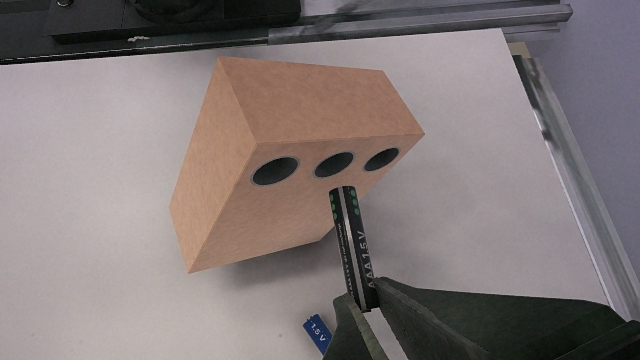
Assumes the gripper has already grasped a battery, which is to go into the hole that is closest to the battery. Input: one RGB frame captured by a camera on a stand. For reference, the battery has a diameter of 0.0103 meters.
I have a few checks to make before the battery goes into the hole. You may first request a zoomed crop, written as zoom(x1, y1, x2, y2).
zoom(260, 110, 440, 290)
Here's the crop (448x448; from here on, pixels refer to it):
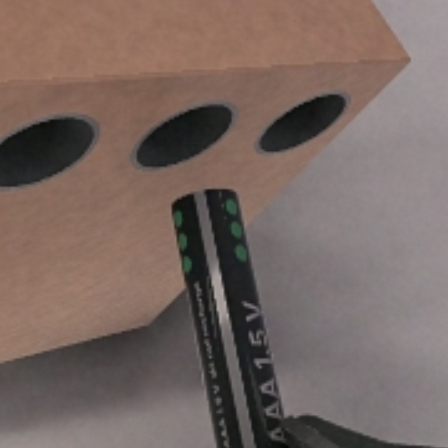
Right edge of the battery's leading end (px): [237, 190]
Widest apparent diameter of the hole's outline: 106 px
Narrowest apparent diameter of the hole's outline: 44 px
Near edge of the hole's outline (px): [174, 116]
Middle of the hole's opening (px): [184, 137]
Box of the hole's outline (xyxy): [136, 104, 232, 167]
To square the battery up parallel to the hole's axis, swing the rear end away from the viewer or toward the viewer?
Toward
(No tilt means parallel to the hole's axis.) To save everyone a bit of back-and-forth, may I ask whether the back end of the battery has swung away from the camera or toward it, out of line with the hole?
Away
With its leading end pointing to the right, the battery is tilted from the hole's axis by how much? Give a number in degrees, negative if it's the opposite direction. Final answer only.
15
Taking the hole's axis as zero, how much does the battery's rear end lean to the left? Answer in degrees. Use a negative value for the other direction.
15
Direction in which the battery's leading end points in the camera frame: [-0.17, -0.93, 0.32]
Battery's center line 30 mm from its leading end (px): [243, 398]
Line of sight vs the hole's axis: 66°
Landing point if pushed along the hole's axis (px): [178, 148]
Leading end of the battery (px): [203, 197]
